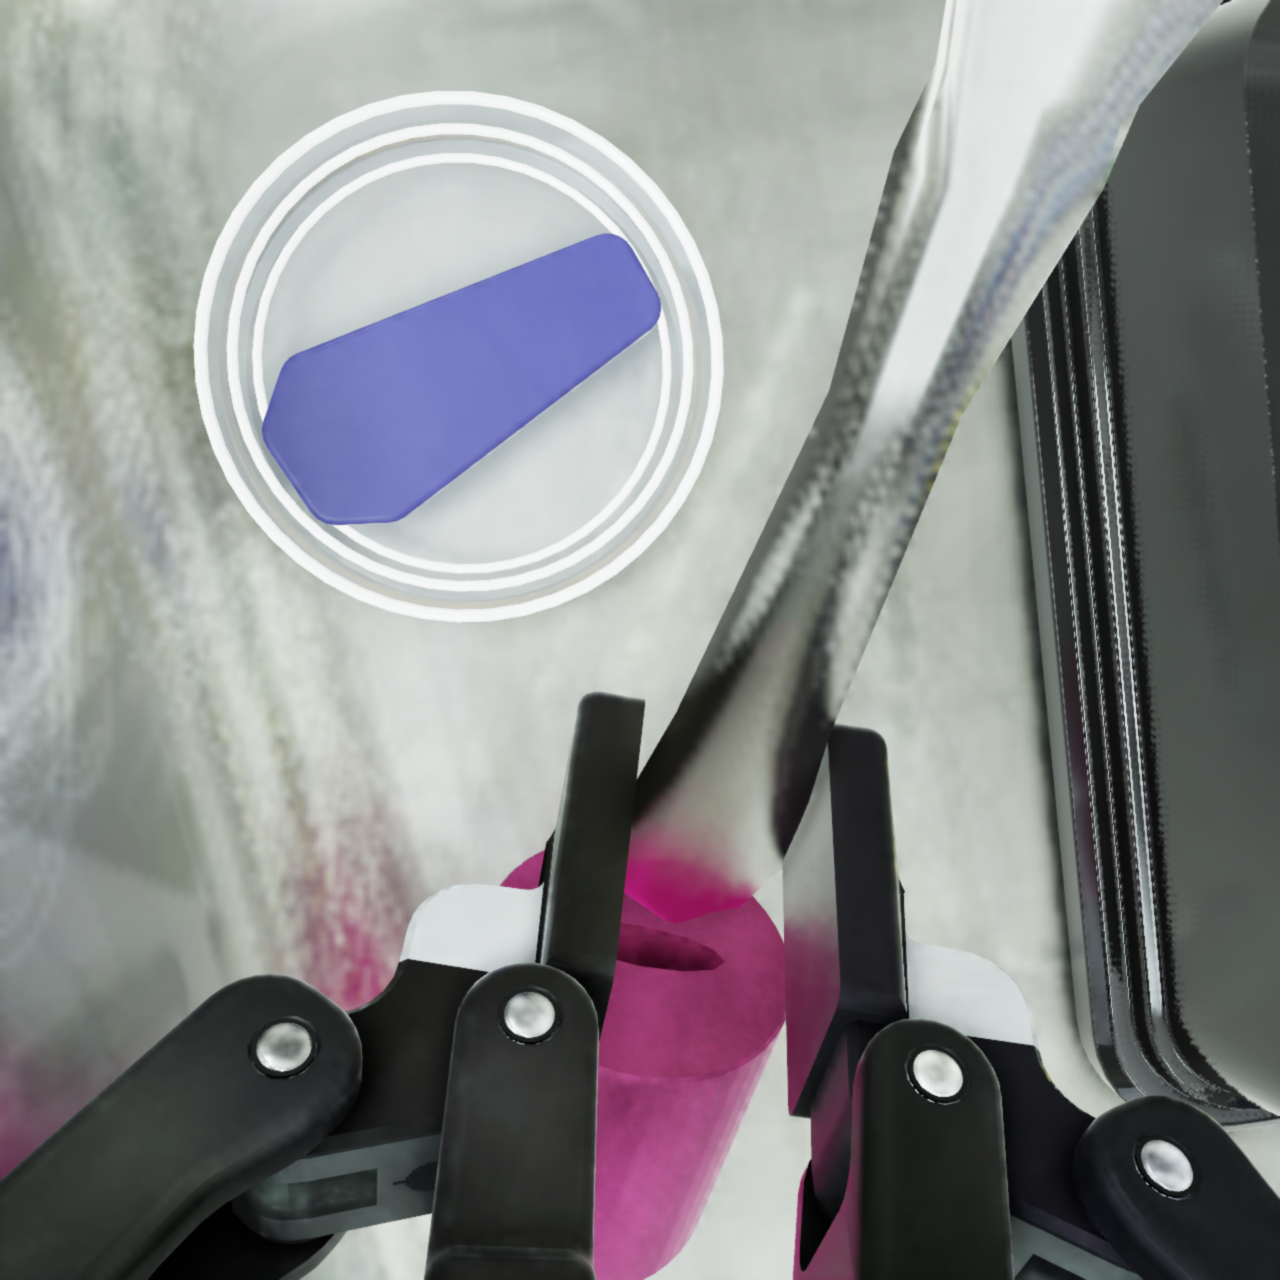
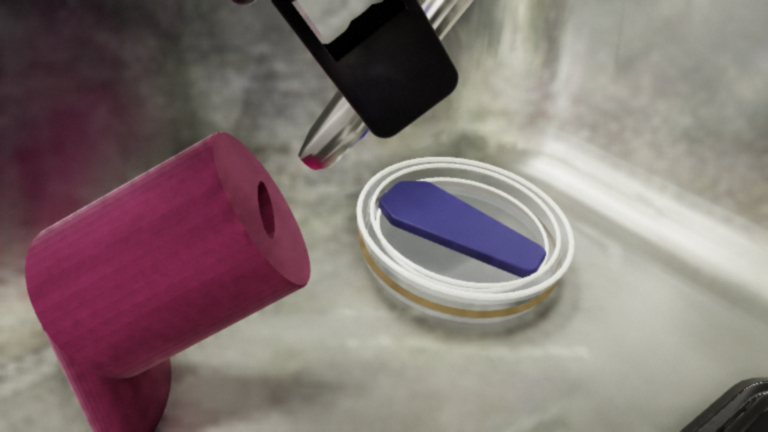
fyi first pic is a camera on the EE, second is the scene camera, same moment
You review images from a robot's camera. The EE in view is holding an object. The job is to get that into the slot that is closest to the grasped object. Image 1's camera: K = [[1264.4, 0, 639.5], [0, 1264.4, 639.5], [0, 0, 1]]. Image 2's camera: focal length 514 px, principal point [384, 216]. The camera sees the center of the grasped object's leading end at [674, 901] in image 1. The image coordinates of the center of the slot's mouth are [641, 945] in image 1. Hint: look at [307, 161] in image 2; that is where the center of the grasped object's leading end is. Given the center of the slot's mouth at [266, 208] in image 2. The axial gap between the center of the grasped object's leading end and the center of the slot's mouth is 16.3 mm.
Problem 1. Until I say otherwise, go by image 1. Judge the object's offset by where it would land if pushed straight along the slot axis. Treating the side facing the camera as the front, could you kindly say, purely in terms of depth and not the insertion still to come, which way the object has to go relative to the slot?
Toward the back
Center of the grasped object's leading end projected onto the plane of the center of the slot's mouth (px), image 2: [251, 192]
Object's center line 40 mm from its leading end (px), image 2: [418, 32]
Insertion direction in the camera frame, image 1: [-0.22, 0.81, 0.54]
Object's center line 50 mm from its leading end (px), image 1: [763, 704]
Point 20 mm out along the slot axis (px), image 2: [333, 171]
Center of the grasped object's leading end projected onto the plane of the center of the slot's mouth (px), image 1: [647, 983]
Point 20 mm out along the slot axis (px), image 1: [673, 844]
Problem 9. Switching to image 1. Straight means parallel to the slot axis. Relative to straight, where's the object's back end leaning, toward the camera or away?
It's leaning toward the camera.
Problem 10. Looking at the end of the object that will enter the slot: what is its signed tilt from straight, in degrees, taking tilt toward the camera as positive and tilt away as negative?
-21°
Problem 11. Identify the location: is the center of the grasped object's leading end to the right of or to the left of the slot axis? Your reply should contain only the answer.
Right
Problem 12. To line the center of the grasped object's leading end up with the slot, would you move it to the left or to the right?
Left
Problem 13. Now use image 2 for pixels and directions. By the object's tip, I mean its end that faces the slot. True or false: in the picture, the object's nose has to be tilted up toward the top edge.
True
